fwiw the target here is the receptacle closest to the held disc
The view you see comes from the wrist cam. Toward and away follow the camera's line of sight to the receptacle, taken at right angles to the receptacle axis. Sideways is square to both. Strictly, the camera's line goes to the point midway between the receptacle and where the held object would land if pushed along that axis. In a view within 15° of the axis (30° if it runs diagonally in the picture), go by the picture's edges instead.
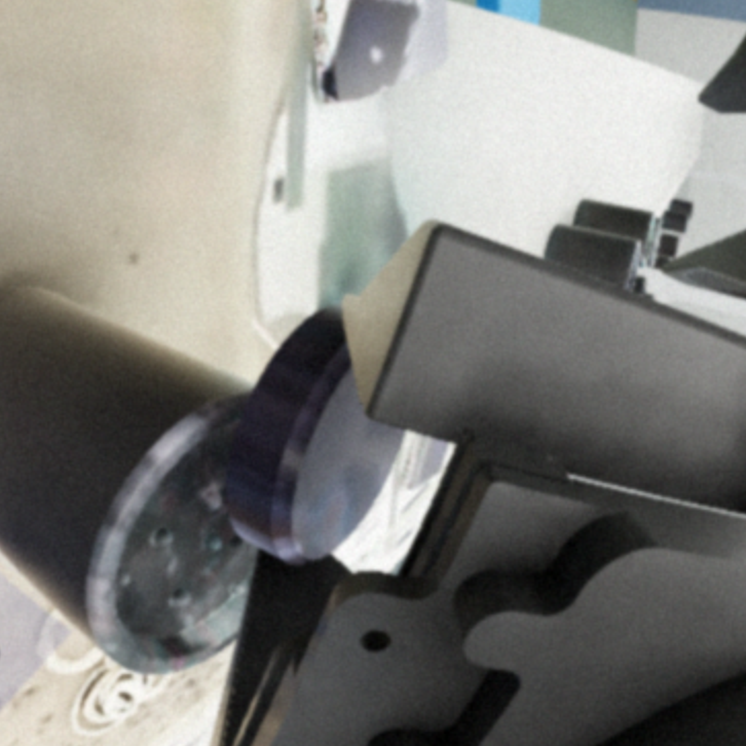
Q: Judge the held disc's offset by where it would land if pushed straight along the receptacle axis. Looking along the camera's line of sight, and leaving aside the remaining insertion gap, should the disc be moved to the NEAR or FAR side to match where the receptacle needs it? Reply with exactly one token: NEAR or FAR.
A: NEAR
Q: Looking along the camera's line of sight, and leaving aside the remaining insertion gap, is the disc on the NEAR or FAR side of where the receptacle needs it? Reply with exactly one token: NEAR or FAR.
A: FAR
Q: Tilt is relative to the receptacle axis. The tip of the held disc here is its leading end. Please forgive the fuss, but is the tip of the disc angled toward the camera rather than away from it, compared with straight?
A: Yes
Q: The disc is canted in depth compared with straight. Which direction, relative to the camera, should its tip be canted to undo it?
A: Away from the camera
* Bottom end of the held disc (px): (308, 428)
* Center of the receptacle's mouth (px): (226, 545)
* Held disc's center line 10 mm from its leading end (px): (346, 444)
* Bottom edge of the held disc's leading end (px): (250, 542)
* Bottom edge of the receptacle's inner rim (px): (163, 661)
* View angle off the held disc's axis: 65°
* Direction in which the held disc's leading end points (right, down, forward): [-0.85, -0.24, 0.48]
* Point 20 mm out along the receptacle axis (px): (298, 587)
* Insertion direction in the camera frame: [-0.81, -0.22, 0.54]
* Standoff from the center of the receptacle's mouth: 3.0 mm
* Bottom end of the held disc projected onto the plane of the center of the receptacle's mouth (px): (298, 423)
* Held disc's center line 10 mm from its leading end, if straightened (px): (345, 443)
